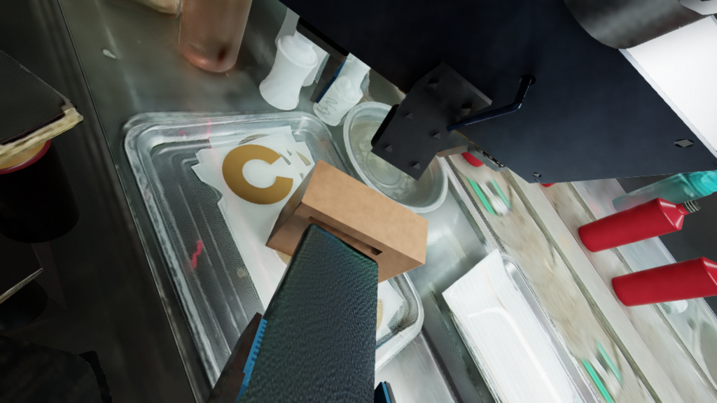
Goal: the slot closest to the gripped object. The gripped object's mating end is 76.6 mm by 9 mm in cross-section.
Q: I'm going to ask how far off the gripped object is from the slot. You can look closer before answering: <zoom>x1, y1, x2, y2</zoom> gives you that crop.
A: <zoom>230, 133, 500, 403</zoom>
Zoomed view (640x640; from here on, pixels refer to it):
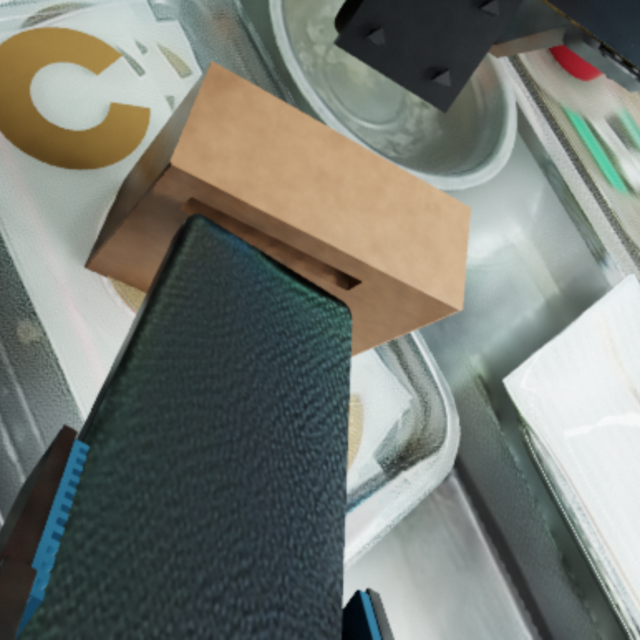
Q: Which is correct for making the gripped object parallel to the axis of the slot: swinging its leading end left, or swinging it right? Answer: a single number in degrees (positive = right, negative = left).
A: 1
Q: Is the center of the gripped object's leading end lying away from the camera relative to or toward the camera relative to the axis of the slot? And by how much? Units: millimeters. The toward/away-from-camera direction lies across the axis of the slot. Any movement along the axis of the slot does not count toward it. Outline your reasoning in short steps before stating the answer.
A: Leading end at x=269, y=265, slot at x=273, y=246
Gap along the axis ≈ 8.9 mm
Pushed straight in, it lands at x=274, y=246
Its miss has a component of 0.5 px toward the camera
Scale that way ≈ 1.25 px/mm
Offset = 0.5 / 1.25 = 0.4 mm
=> 0.4 mm toward
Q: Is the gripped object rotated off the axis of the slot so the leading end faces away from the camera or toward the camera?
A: away
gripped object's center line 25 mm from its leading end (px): x=259, y=306
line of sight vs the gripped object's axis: 37°
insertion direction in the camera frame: [0.21, -0.77, 0.60]
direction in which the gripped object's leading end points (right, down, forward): [0.10, -0.47, 0.88]
